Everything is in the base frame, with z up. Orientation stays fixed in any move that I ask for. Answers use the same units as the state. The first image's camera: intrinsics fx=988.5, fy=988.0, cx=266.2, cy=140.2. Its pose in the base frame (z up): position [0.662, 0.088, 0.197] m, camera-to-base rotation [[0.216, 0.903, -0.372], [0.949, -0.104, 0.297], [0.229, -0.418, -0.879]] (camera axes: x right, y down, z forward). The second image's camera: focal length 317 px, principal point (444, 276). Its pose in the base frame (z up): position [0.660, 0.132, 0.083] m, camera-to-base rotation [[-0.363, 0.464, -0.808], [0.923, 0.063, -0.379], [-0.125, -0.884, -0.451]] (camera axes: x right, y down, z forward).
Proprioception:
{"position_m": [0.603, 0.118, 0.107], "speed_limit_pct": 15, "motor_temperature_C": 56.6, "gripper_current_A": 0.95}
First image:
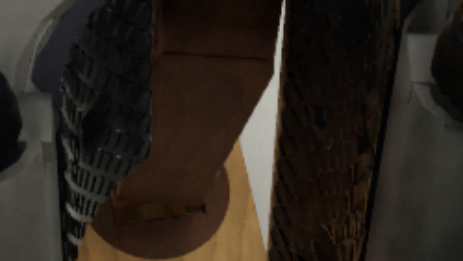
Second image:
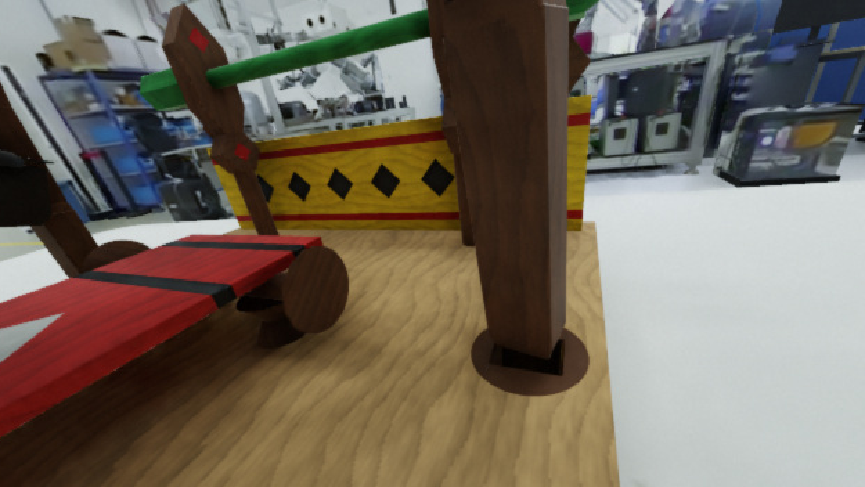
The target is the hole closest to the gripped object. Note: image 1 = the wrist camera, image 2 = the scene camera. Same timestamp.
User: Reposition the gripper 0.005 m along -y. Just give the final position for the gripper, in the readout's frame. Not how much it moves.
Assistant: [0.603, 0.113, 0.107]

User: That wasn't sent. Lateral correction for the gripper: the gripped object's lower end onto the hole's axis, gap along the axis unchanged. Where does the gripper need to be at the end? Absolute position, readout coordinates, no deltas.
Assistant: [0.603, 0.118, 0.107]
